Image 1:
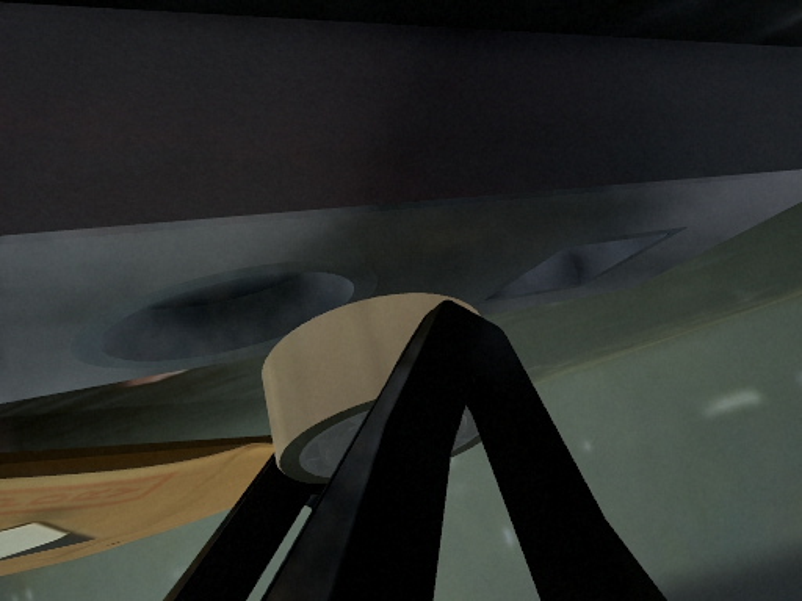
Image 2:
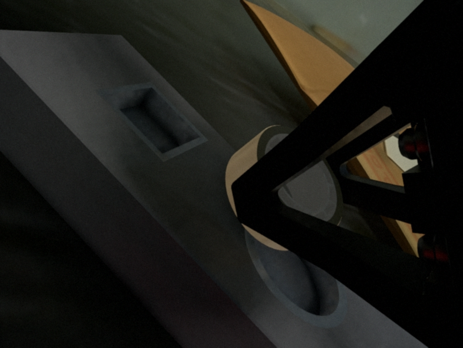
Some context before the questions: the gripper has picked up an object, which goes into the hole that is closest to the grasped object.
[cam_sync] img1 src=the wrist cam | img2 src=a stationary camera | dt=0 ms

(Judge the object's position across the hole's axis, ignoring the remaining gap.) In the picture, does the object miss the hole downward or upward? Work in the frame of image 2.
It misses upward in the picture.
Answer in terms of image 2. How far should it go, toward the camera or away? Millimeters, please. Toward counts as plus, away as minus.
-1.8 mm
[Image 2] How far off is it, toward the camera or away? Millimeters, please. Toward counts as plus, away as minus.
+1.8 mm
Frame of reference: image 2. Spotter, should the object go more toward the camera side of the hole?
No
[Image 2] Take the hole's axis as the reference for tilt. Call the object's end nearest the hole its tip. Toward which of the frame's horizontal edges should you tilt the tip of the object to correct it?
Toward the bottom edge
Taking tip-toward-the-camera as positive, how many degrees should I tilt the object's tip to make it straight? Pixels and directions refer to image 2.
12 degrees
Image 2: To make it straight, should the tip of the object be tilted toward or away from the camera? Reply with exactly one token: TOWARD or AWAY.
TOWARD
